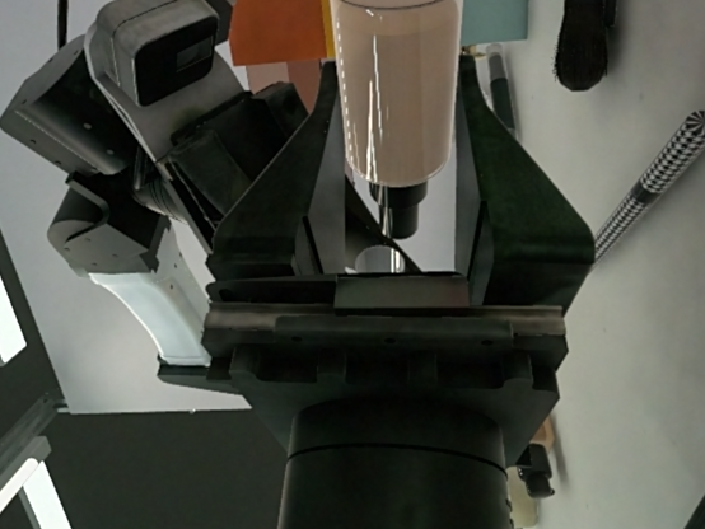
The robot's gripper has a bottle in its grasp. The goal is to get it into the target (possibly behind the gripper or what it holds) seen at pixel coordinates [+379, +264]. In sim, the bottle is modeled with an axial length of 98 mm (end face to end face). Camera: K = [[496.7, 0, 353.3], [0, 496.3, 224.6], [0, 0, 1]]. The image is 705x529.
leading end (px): (399, 227)
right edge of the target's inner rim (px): (403, 264)
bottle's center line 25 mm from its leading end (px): (398, 181)
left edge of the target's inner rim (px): (355, 264)
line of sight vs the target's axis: 39 degrees
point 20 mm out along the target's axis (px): (378, 235)
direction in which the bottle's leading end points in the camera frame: [0.07, 0.70, 0.71]
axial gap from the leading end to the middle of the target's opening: 0.0255 m
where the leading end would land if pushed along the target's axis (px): (398, 265)
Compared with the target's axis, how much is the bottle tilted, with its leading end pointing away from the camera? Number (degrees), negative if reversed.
-1
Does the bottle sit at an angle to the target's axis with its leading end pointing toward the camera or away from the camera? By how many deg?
toward, 1 degree
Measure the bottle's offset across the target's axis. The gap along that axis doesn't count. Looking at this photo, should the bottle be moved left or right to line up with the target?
It should be moved left.
